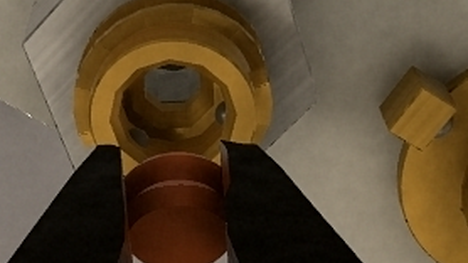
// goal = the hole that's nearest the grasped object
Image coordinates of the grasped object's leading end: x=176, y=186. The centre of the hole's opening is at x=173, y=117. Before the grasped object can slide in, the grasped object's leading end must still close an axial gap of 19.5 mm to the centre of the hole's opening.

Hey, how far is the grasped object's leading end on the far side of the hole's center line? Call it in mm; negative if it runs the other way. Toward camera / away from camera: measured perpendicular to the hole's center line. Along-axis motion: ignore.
-2.0
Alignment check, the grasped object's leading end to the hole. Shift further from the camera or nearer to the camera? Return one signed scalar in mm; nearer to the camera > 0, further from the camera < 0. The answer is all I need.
-2.0
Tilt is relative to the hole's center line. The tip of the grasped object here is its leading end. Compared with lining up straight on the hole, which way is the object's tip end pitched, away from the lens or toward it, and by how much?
Toward the lens, 18°
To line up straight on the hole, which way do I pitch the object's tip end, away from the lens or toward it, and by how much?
Away from the lens, 18°
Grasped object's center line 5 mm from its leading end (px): x=178, y=223
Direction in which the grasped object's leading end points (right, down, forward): [-0.01, -0.69, 0.72]
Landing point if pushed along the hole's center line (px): x=174, y=102
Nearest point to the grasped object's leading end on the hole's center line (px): x=175, y=202
